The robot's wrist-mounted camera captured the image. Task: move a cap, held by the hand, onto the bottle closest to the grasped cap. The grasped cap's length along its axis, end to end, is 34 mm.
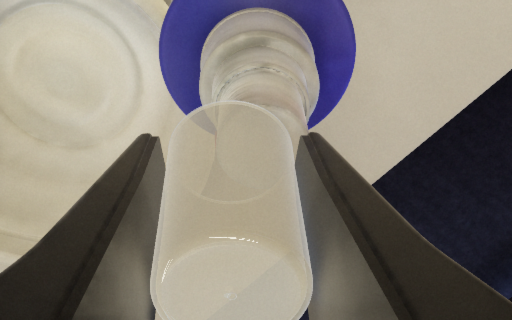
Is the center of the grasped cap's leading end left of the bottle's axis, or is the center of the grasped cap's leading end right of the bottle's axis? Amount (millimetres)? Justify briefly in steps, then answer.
Leading end at x=230, y=154, bottle at x=263, y=150
Gap along the axis ≈ 1.6 mm
Pushed straight on, it lands at x=230, y=150
Its miss has a component of 32.8 px left
Scale that way ≈ 5.52 px/mm
Offset = 32.8 / 5.52 = 5.9 mm
=> left, 5.9 mm

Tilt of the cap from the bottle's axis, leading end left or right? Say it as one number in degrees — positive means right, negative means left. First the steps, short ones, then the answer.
Leading end at x=230, y=154
30 mm back along its center line: x=231, y=276
If it were straight, that would be at x=228, y=261
The difference has a component of 2.4 px right
At about 7.39 px/mm, that's 2.4 / 7.39 = 0.3 mm
Its back end leans asin(0.3 / 30) = 1° that way, so its leading end points left
=> -1

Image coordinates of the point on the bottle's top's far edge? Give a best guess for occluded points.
x=264, y=191

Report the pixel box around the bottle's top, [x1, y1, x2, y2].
[216, 107, 310, 191]

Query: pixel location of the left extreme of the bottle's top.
x=215, y=152

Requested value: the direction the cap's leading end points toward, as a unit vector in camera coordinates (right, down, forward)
[-0.04, -0.56, 0.83]

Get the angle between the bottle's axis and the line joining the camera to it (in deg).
28°
